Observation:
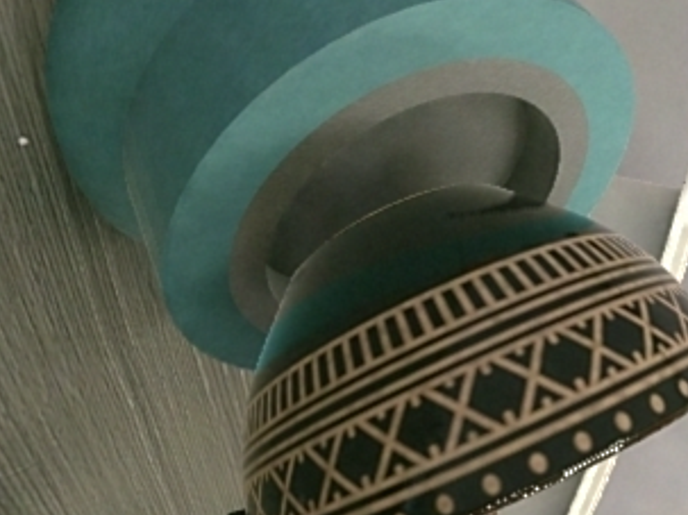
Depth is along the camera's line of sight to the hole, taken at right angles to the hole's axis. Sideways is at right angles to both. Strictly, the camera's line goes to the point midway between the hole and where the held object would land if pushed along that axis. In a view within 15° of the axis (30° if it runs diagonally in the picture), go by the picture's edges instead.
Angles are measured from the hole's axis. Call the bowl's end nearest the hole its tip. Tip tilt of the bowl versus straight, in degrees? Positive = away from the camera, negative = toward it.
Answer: -14°
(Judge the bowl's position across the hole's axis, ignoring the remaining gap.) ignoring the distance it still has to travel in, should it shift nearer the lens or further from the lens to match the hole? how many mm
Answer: further from the lens, 11.2 mm
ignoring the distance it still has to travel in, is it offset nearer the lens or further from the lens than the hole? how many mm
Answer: nearer the lens, 11.2 mm
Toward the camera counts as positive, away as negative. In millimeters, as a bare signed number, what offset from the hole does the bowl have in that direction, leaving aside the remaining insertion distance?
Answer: 11.2
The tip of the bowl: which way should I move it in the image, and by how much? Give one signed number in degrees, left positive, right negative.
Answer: 5°
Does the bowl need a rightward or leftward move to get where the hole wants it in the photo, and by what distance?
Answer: Rightward, 8.0 mm
